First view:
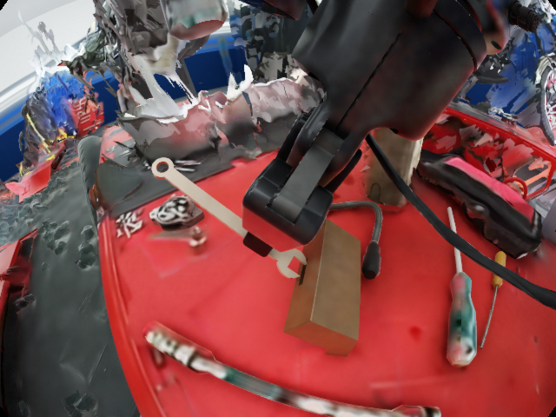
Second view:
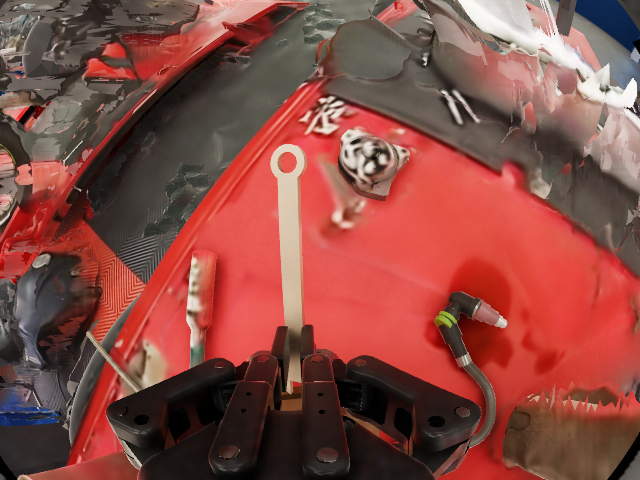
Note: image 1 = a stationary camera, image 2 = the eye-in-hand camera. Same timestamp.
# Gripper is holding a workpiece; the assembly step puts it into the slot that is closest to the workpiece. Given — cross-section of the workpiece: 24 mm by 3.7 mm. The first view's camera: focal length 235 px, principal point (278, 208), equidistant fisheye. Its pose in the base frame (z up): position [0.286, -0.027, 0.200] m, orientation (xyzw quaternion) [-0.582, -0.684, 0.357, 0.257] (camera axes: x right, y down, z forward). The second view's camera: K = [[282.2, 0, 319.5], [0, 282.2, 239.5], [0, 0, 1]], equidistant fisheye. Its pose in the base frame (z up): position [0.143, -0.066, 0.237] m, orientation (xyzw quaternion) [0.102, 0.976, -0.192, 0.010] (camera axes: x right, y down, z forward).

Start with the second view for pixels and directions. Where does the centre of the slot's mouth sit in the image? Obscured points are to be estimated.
(299, 395)
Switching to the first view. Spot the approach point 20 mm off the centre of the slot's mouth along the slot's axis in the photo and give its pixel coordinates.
(282, 260)
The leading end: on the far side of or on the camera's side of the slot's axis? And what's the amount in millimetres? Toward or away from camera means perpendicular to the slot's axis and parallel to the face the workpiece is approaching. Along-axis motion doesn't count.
Far side, 0.1 mm
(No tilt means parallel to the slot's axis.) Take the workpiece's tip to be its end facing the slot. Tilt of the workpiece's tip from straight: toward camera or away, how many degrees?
Toward, 7°
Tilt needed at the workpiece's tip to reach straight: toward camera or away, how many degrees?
Away, 7°
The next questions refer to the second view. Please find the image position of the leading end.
(299, 394)
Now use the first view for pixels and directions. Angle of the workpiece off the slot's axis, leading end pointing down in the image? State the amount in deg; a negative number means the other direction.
5
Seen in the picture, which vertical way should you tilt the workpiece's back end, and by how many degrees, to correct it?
Down, 5°
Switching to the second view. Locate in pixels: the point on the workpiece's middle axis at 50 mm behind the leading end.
(295, 330)
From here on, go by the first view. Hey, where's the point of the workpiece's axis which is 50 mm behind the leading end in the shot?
(251, 234)
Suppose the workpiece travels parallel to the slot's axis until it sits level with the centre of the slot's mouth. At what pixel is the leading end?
(303, 271)
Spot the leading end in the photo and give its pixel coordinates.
(302, 270)
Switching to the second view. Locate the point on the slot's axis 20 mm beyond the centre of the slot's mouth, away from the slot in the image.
(293, 373)
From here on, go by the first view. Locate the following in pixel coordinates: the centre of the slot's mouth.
(303, 271)
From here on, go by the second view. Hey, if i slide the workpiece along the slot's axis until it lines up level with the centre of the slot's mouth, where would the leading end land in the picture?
(300, 395)
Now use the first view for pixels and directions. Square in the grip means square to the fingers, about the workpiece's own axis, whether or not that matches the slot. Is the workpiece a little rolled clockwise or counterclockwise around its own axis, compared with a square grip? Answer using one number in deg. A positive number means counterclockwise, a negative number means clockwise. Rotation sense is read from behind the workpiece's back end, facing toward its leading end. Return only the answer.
-22
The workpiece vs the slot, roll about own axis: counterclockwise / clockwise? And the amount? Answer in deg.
Clockwise, 21°
